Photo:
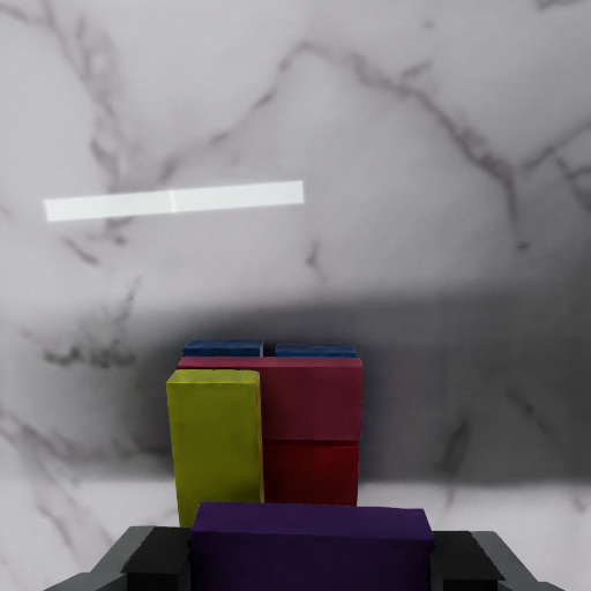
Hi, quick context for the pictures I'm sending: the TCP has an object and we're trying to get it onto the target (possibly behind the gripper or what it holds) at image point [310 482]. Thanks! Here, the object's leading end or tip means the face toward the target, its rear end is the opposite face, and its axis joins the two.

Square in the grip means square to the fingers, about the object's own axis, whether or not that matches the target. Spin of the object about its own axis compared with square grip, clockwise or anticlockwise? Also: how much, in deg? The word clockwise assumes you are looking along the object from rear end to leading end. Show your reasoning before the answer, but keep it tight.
Across its leading end, its midline runs from (202, 538) to (419, 546)
Square in the fingers, that would run from (202, 540) to (419, 543)
So it's rolled about 2° clockwise
Answer: clockwise, 2°
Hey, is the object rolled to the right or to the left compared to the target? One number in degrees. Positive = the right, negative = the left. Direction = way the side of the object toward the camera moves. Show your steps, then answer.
Across its leading end, its midline runs from (202, 538) to (419, 546)
Matched to the target, that would run from (202, 540) to (419, 544)
So it's rolled about 1° to the right
Answer: 1
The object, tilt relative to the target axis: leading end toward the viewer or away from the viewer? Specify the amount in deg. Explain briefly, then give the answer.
If it were straight, the object would be seen about 45° from end-on
It's seen about 49° from end-on
Its rear end leans 49 - 45 = 4° away from the viewer, so its leading end points toward the viewer
Answer: toward, 4°
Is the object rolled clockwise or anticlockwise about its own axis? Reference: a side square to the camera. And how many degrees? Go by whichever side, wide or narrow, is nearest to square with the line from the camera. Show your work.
Across its leading end, its midline runs from (202, 538) to (419, 546)
Square to the camera, that would run from (202, 540) to (419, 544)
So it's rolled about 1° clockwise
Answer: clockwise, 1°
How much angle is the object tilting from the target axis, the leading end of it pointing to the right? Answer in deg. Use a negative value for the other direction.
0
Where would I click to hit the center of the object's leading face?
(310, 542)
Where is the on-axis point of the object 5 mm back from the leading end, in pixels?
(310, 566)
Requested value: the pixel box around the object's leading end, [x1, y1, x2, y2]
[199, 499, 425, 582]
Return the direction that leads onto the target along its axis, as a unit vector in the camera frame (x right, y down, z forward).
[0.03, -0.23, 0.97]
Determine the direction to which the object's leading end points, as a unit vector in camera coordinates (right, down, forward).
[0.03, -0.30, 0.95]
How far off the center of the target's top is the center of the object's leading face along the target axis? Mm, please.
17.9 mm
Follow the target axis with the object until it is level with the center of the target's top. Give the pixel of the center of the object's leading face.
(310, 481)
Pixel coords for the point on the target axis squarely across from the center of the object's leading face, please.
(311, 543)
